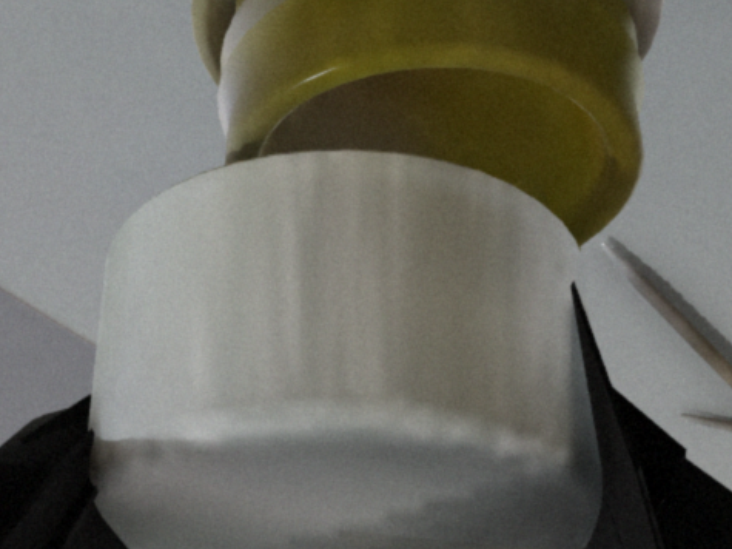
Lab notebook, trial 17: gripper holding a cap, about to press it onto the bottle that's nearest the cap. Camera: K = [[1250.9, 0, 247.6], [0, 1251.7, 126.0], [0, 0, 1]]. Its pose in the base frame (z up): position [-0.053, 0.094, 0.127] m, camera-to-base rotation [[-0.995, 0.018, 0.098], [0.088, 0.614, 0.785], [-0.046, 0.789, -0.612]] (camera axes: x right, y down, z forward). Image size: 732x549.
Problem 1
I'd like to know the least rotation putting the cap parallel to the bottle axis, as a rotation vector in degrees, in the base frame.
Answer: [1, 0, 0]

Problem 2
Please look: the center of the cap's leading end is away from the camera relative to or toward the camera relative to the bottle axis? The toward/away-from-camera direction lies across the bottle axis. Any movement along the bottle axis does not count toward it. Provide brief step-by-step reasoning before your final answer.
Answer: Leading end at [341, 282], bottle at [441, 196]
Gap along the axis ≈ 2.0 mm
Pushed straight on, it lands at [341, 257]
Its miss has a component of 59.2 px away from the camera
Scale that way ≈ 8.43 px/mm
Offset = 59.2 / 8.43 = 7.0 mm
Answer: Away

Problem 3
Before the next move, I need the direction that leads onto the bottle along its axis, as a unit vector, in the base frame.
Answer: [0.00, 0.00, -1.00]

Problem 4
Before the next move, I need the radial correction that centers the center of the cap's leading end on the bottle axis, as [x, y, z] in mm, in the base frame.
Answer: [-6.5, -7.1, 0.0]

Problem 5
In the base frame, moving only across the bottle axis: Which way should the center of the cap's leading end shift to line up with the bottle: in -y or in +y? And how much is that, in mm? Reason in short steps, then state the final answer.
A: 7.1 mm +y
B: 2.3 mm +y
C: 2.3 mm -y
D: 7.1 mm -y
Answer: Move right ≈ 6.6 mm, along [-1.00, -0.02, 0.00]
Move away from the camera ≈ -7.0 mm, along [-0.02, 1.00, 0.00]
y: 6.6 × -0.02 + -7.0 × 1.0 = -7.1 mm
Answer: D

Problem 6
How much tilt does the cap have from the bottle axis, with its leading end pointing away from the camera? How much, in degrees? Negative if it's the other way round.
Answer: -1

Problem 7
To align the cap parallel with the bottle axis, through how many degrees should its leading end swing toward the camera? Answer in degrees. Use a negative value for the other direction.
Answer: -1

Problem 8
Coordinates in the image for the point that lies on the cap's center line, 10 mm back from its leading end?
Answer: [342, 424]

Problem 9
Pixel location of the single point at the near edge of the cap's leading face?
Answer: [328, 145]

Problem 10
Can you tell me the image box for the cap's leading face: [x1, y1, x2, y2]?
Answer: [106, 146, 580, 383]

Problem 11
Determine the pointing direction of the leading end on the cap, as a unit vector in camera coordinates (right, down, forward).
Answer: [0.04, -0.80, 0.59]

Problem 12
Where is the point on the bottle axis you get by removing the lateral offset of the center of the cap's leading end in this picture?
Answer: [443, 222]

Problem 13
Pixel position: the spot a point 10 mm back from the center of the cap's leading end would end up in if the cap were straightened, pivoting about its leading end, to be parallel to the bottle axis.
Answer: [341, 422]
